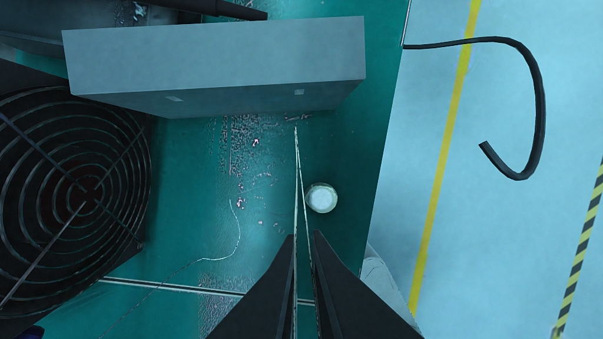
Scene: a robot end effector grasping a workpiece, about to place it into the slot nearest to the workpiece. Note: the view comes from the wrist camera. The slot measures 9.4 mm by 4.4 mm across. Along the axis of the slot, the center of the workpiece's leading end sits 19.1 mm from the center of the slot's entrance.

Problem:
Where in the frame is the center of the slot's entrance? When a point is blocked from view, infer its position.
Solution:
(299, 92)
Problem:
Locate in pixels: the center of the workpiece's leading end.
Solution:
(295, 127)
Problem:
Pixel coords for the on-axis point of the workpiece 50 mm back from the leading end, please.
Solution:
(300, 220)
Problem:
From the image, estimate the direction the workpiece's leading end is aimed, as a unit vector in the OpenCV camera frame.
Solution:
[-0.06, -0.98, 0.17]
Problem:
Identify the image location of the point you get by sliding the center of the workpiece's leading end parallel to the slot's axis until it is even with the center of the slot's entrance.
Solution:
(293, 92)
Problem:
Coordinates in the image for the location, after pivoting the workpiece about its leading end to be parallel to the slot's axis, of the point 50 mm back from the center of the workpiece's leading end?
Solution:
(300, 216)
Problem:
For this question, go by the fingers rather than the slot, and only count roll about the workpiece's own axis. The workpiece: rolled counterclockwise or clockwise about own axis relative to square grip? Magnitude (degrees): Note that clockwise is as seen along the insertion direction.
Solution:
Unclear from this view: somewhere between 14° clockwise and 25° counterclockwise. I'd look again from closer, or from another side.
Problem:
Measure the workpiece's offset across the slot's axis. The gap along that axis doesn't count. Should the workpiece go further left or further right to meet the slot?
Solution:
right
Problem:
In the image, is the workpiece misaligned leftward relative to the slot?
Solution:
Yes
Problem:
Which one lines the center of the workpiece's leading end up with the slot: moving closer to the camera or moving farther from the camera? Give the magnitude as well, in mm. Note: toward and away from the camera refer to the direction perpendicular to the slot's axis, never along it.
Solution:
0 mm
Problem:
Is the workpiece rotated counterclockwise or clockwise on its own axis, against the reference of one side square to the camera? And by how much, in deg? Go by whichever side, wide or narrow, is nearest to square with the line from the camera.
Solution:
Hard to tell from this view: somewhere between 9° clockwise and 30° counterclockwise. A closer look or another angle would help.
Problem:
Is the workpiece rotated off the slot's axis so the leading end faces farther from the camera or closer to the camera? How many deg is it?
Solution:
Farther, 15°
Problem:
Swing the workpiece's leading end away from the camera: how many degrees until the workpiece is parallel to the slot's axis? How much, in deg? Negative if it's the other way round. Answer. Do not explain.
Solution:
-15
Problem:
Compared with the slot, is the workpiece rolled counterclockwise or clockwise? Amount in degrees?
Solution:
Unclear from this view: somewhere between 11° clockwise and 28° counterclockwise. A closer look or another angle would help.
